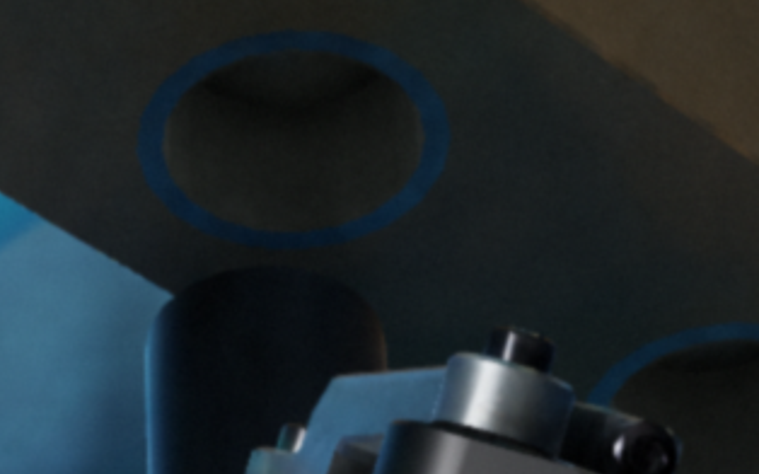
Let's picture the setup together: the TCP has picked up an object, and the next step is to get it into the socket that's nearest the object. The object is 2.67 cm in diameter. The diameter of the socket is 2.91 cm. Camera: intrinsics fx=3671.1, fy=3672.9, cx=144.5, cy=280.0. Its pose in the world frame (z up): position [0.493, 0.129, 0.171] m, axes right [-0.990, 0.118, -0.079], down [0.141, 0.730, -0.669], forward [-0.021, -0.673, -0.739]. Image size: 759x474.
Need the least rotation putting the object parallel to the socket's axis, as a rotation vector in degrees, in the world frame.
[0, 0, -1]

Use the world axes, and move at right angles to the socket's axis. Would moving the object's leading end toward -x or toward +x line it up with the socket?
-x

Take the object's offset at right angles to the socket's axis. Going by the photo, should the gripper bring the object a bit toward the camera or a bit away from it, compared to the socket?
A bit toward the camera, 16.7 mm.
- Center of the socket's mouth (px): [293, 143]
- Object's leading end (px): [264, 346]
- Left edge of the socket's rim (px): [161, 148]
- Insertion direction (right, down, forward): [-0.01, -0.74, 0.67]
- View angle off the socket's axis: 45.8 degrees
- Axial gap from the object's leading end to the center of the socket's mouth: 15.4 mm
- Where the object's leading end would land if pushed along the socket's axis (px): [261, 246]
